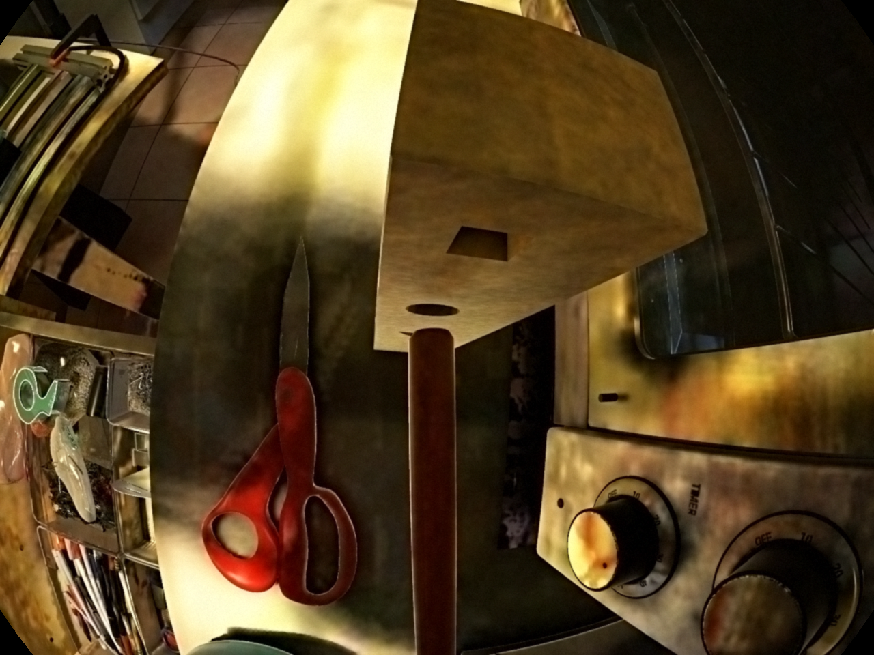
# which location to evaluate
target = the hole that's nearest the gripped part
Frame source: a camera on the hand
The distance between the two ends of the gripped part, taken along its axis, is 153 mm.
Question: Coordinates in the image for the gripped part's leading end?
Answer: (431, 331)

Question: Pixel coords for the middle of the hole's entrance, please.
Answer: (432, 310)

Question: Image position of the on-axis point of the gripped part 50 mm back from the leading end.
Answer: (434, 576)

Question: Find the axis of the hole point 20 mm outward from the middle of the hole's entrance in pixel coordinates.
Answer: (427, 401)

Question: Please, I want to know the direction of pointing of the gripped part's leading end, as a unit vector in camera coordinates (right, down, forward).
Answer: [-0.01, -0.98, 0.19]

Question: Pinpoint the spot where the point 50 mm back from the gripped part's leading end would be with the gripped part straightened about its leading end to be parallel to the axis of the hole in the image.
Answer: (418, 572)

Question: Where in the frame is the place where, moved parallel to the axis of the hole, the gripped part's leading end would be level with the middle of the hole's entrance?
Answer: (433, 300)

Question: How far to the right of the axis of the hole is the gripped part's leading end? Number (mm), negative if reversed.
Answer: 0.1

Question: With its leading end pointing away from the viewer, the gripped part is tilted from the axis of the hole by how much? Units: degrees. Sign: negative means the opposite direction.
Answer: 1

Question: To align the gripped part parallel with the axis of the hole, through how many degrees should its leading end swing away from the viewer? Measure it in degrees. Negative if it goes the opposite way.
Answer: -1

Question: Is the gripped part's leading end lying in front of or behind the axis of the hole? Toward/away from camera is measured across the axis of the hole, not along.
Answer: in front

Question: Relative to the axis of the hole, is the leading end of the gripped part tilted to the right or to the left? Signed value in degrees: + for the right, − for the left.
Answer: -4

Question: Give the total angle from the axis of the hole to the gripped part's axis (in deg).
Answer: 4°

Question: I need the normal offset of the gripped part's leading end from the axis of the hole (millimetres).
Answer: 9.2 mm
